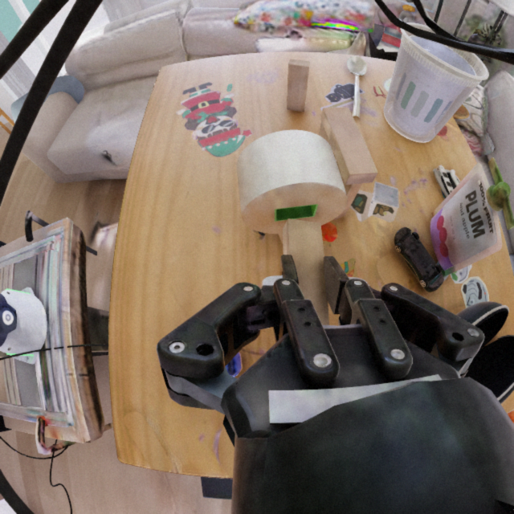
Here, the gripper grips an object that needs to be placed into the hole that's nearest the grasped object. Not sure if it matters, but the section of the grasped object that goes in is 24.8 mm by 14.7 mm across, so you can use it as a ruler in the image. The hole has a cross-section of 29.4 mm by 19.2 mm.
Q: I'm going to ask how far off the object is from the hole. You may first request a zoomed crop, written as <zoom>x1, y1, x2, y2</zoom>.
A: <zoom>220, 180, 370, 330</zoom>
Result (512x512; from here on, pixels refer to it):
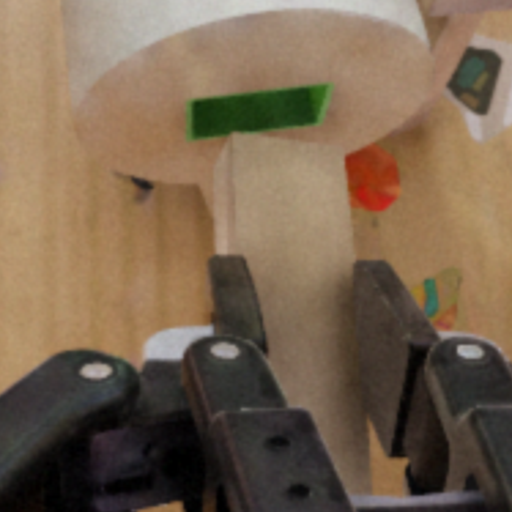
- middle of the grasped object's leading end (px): (277, 156)
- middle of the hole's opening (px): (257, 112)
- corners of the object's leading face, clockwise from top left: (230, 130), (343, 145), (319, 180), (212, 166)
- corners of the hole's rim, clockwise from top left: (192, 101), (328, 84), (316, 123), (192, 139)
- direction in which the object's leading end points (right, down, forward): [0.02, -0.90, 0.43]
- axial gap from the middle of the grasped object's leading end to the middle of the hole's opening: 12.4 mm
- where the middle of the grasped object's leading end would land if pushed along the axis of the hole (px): (267, 105)
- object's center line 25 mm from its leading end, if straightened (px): (298, 268)
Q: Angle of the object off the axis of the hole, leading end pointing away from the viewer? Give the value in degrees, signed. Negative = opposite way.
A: 10
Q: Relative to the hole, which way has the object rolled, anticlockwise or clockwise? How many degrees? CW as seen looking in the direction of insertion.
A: 14 deg clockwise
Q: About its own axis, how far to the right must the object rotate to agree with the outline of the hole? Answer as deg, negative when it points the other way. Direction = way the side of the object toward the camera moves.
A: -14
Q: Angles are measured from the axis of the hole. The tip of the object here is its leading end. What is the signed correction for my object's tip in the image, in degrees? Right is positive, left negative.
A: -6°
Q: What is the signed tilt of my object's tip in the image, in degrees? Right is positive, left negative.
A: 6°
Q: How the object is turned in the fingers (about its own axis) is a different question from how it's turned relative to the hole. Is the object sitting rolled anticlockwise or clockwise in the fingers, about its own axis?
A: clockwise
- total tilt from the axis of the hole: 12 deg
